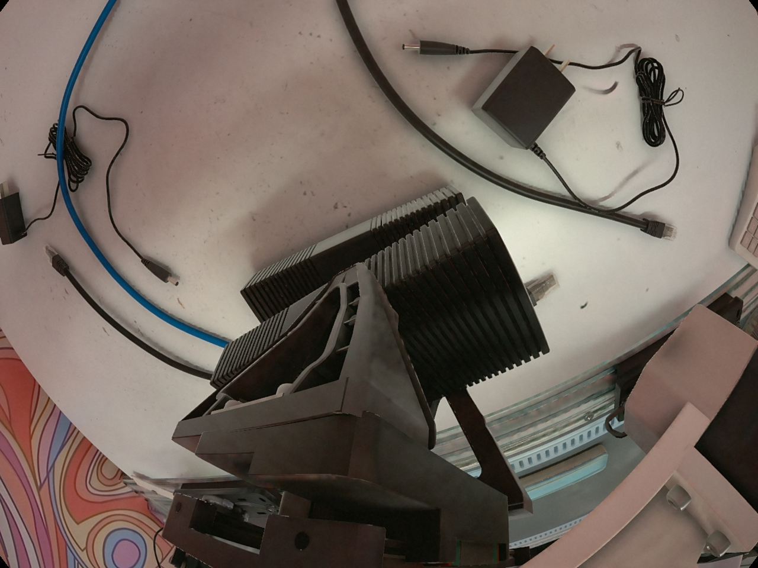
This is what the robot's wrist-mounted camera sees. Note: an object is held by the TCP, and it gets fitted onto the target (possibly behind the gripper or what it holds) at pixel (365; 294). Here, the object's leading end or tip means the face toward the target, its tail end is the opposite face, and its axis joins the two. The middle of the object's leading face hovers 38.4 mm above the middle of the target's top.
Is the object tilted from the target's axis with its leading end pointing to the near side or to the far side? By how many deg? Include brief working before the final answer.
Leading end at [368, 332]
10 mm back along its center line: [367, 348]
If it were straight, that would be at [367, 345]
The difference has a component of 3.1 px to the far side
At about 1.8 px/mm, that's 3.1 / 1.8 = 1.7 mm
Its tail end leans asin(1.7 / 10) = 10° that way, so its leading end points to the near side
So: near side, 10°
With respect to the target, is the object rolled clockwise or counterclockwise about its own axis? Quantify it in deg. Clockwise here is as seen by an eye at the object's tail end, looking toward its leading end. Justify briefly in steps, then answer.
Across its leading end, its midline runs from [269, 379] to [508, 260]
Matched to the target, that would run from [255, 366] to [515, 281]
So it's rolled about 10° counterclockwise
So: counterclockwise, 10°
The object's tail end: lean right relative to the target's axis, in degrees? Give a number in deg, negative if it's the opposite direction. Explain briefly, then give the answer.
Leading end at [368, 332]
10 mm back along its center line: [367, 348]
If it were straight, that would be at [367, 345]
The difference has a component of 0.5 px right
At about 2.28 px/mm, that's 0.5 / 2.28 = 0.2 mm
Its tail end leans asin(0.2 / 10) = 1° that way, so its leading end points left
So: 1
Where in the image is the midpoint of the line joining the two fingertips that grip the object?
[400, 327]
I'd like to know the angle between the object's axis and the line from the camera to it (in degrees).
45°
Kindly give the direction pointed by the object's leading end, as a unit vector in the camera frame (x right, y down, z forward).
[0.01, -0.59, 0.81]
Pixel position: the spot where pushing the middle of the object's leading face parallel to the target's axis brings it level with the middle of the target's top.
[371, 293]
